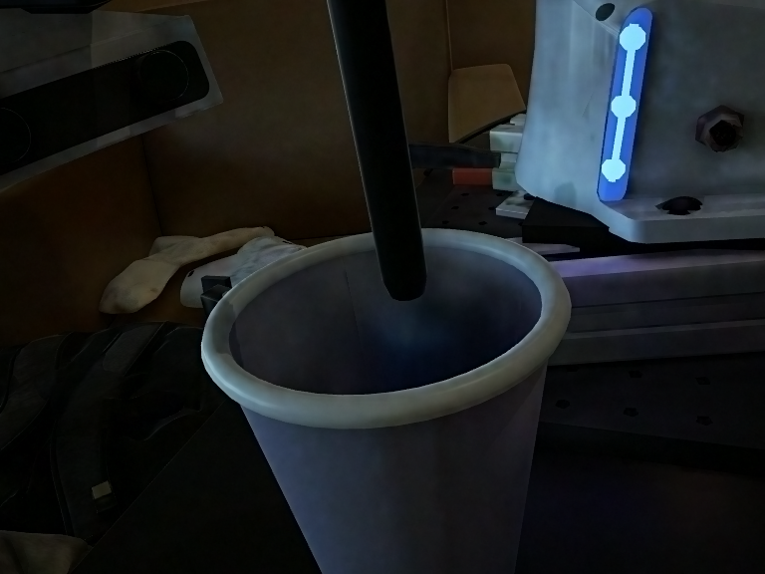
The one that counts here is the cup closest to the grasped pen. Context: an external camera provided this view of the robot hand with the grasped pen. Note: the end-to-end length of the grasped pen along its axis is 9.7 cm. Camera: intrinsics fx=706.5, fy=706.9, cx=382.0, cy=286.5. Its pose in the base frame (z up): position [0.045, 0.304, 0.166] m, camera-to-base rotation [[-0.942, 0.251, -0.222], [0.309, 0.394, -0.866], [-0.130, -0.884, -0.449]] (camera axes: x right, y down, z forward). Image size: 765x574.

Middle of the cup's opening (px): (381, 296)
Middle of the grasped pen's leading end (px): (407, 290)
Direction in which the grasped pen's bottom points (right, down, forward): [0.16, 0.83, 0.54]
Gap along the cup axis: 3.2 mm
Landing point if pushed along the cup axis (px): (408, 302)
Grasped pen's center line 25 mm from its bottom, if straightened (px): (394, 189)

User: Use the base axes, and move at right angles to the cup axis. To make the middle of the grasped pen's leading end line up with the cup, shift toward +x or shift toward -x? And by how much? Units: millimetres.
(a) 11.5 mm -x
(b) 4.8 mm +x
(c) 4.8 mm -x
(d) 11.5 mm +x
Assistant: b

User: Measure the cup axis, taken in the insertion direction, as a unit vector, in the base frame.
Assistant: [0.00, 0.00, -1.00]

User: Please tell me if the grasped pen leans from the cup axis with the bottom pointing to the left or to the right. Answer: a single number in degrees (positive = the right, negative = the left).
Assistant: 2

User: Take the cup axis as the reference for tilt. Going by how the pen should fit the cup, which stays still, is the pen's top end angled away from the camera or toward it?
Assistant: The top end is angled 6 degrees toward the camera.

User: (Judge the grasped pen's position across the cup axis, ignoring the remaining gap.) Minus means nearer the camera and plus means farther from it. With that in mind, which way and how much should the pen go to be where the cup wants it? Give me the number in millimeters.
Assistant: +4.9 mm

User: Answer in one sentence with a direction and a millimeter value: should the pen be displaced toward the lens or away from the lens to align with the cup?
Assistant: It should be displaced 4.9 mm away from the lens.

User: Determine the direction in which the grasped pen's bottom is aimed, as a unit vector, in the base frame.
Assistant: [-0.07, -0.09, -0.99]

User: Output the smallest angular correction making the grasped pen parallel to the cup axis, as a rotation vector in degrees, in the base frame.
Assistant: [5, -4, 0]

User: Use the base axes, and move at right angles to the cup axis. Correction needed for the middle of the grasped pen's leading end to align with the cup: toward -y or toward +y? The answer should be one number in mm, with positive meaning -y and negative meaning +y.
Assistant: 6.4
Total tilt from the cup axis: 7°
